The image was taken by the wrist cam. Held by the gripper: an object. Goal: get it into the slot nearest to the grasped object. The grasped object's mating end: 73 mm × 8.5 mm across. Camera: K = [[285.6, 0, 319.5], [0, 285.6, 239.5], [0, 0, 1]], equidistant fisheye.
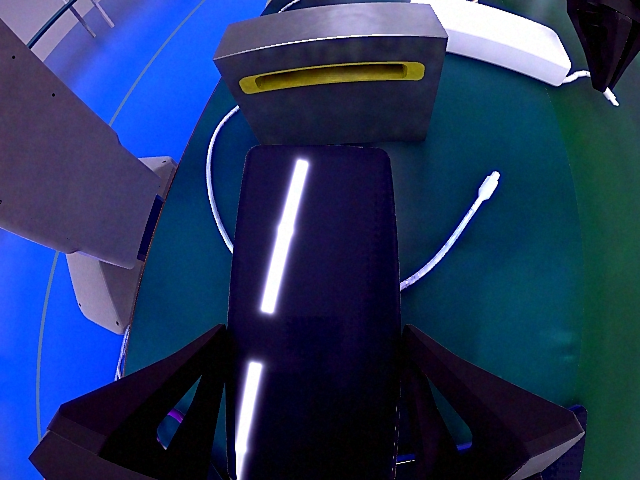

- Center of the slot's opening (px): (329, 74)
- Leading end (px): (318, 147)
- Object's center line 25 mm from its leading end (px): (317, 190)
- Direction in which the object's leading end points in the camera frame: [0.02, -0.95, 0.30]
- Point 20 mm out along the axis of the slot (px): (329, 102)
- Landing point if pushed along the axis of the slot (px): (319, 113)

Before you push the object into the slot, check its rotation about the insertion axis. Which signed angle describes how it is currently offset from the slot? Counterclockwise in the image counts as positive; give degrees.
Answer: -10°

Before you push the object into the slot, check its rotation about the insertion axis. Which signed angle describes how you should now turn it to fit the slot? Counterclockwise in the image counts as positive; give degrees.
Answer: +10°

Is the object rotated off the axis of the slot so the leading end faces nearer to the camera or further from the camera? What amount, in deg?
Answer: 0°

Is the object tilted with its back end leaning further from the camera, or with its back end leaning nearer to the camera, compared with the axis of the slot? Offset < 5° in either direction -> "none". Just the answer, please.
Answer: none

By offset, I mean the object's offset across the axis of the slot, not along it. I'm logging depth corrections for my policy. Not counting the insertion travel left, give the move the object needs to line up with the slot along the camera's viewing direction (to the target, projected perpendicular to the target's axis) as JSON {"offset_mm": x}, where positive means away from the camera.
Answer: {"offset_mm": -29.1}

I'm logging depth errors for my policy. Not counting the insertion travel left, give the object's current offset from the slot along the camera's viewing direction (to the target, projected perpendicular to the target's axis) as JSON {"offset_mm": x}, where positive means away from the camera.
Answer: {"offset_mm": 29.1}

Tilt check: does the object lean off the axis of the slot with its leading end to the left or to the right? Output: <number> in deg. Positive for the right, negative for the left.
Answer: 0
